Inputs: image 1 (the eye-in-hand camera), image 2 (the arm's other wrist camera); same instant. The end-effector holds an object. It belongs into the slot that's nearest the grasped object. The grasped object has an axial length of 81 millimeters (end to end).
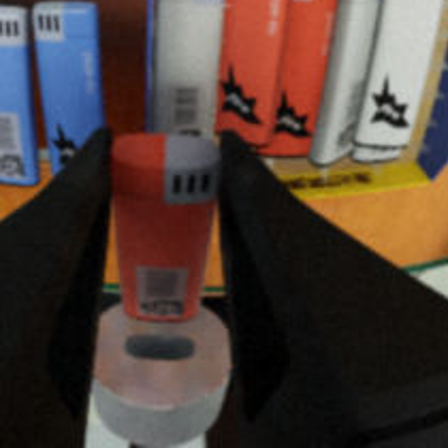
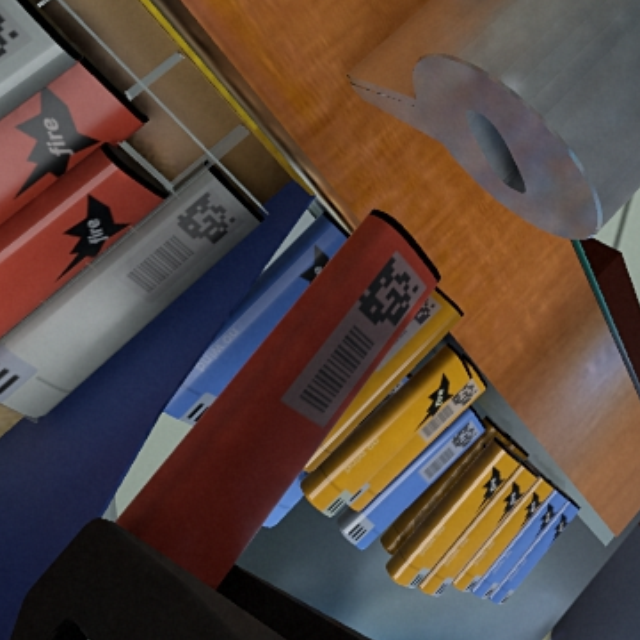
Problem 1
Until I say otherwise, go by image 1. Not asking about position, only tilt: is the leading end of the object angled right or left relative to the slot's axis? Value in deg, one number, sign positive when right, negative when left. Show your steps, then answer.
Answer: Leading end at (160, 308)
50 mm back along its center line: (163, 229)
If it were straight, that would be at (164, 203)
The difference has a component of 0.6 px left
At about 3.82 px/mm, that's 0.6 / 3.82 = 0.2 mm
Its tail end leans asin(0.2 / 50) = 0° that way
=> 0
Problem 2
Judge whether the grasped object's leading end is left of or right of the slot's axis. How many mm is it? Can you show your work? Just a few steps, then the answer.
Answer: Leading end at (160, 308), slot at (159, 347)
Gap along the axis ≈ 28.8 mm
Pushed straight in, it lands at (159, 349)
Its miss has a component of 0.4 px left
Scale that way ≈ 2.76 px/mm
Offset = 0.4 / 2.76 = 0.1 mm
=> 0.1 mm left
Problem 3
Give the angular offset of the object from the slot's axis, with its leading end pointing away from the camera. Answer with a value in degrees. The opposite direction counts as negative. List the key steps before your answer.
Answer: Leading end at (160, 308)
50 mm back along its center line: (163, 229)
If it were straight, that would be at (164, 203)
The difference has a component of 23.1 px closer to the camera
At about 2.47 px/mm, that's 23.1 / 2.47 = 9.4 mm
Its tail end leans asin(9.4 / 50) = 11° that way, so its leading end points farther from the camera
=> 11
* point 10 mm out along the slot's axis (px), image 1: (160, 334)
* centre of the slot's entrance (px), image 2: (496, 153)
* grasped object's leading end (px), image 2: (408, 245)
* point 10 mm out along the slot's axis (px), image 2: (465, 183)
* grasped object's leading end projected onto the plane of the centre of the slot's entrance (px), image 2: (499, 155)
